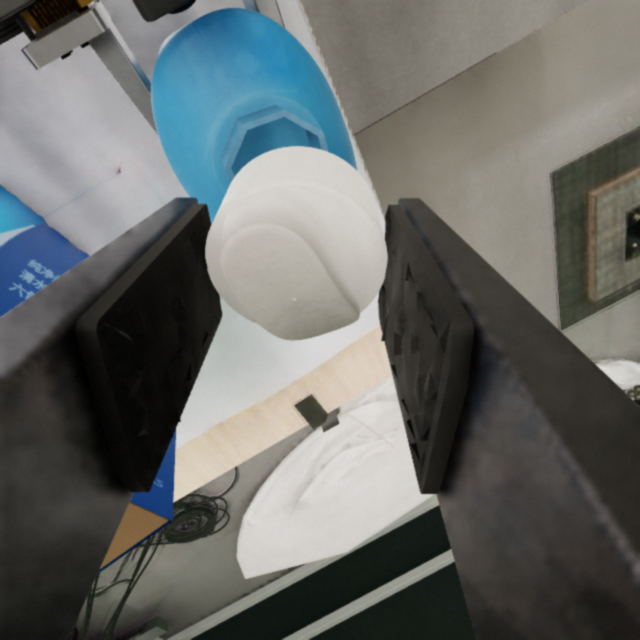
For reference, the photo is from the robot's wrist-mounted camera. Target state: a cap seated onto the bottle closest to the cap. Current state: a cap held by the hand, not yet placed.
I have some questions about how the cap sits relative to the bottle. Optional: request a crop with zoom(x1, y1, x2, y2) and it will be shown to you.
zoom(130, 70, 420, 360)
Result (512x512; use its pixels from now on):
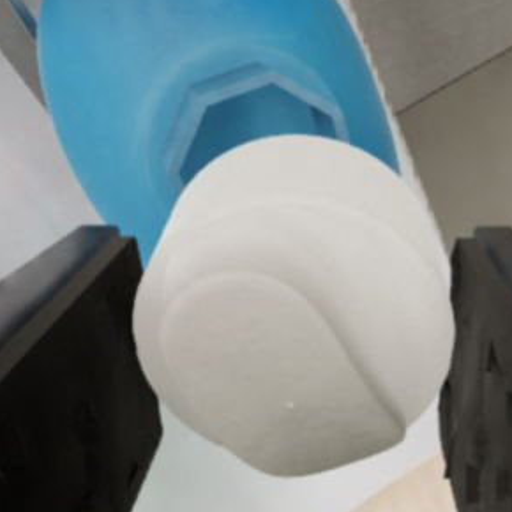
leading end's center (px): (300, 272)
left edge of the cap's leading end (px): (165, 266)
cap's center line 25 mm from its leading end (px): (289, 408)
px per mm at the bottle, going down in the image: 7.6
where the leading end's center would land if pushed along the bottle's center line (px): (264, 221)
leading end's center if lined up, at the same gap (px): (305, 221)

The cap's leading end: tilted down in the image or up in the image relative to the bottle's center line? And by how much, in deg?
up, 10°

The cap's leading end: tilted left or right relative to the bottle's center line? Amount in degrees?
right, 16°

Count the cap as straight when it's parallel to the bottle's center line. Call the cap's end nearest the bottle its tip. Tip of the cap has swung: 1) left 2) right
2

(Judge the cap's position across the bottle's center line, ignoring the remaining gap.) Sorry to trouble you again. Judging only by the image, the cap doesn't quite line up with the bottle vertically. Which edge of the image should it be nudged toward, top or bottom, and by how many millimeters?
Top, 5.8 mm

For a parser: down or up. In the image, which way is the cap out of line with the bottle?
down
